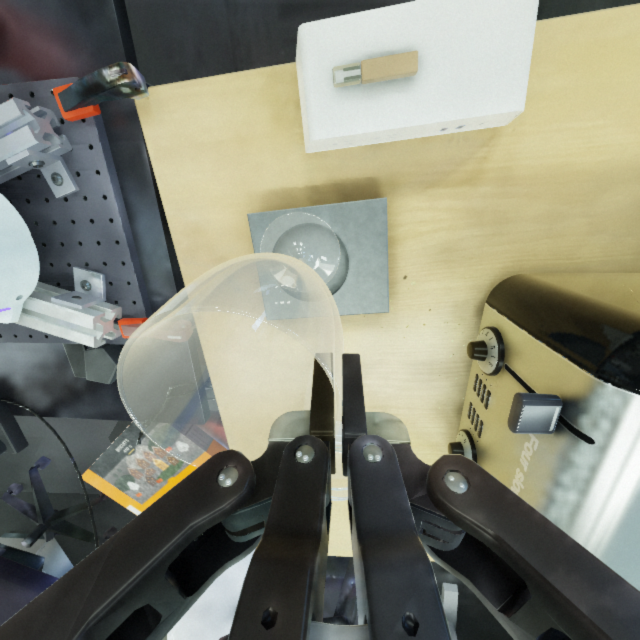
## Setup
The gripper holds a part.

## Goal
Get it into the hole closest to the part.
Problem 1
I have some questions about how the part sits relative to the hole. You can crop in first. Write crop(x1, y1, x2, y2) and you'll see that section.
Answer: crop(30, 110, 380, 460)
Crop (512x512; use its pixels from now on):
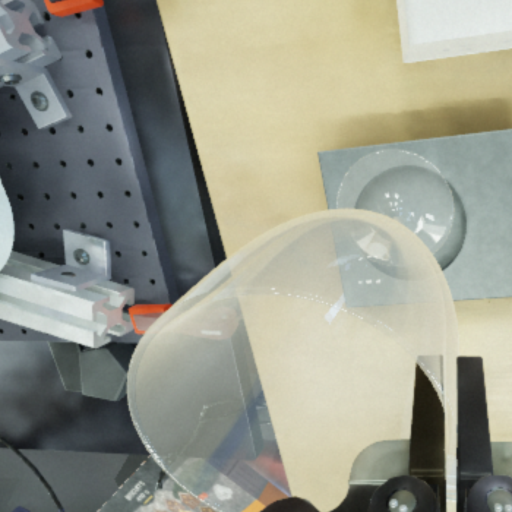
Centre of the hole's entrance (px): (409, 225)
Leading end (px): (395, 211)
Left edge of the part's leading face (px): (337, 210)
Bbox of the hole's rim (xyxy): [353, 165, 466, 280]
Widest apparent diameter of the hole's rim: 116 px
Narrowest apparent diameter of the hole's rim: 112 px
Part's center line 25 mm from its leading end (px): (390, 221)
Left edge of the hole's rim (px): (352, 224)
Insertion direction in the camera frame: [0.10, -0.36, 0.93]
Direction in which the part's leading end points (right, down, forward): [0.06, -0.47, 0.88]
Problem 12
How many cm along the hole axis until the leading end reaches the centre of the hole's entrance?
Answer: Hard to tell when looking along the axis: about 1.00 to 4.10 cm. A side view would settle it.
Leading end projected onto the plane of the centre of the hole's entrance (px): (398, 208)
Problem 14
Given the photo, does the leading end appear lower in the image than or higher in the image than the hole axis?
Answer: Higher
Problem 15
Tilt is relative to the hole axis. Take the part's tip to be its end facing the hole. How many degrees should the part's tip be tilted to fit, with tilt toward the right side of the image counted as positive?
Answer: 2°
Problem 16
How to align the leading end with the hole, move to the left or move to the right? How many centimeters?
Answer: 0.75 cm right
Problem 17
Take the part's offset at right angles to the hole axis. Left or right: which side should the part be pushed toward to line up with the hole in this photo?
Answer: right
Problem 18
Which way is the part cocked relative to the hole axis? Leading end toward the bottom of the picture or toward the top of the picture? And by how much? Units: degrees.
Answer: 6° up
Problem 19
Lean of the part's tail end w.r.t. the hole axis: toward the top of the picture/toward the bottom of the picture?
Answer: Down
